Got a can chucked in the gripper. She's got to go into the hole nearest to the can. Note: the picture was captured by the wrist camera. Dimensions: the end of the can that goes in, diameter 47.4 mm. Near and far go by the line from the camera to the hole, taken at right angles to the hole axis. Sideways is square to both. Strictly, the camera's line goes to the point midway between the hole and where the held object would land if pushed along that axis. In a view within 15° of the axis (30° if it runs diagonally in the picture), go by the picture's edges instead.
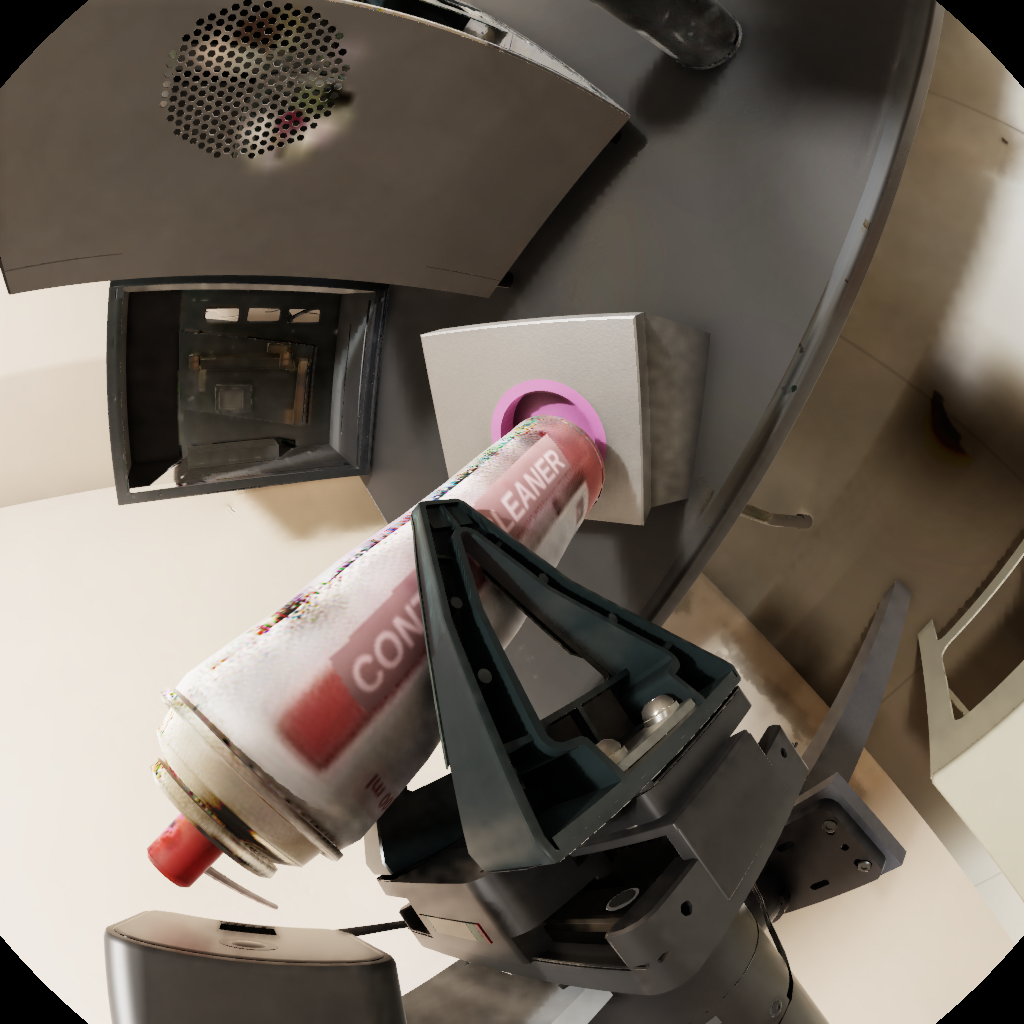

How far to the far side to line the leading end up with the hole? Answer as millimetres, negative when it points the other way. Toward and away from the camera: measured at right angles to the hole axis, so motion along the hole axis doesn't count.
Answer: 5.4
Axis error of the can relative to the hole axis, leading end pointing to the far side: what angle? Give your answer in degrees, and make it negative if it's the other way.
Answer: 0.0
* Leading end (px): (553, 467)
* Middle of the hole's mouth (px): (545, 441)
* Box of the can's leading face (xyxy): [505, 414, 605, 516]
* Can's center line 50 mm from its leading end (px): (498, 525)
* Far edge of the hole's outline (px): (516, 471)
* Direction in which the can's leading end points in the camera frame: [0.44, -0.47, 0.76]
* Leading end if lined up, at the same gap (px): (528, 457)
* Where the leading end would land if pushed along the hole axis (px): (569, 450)
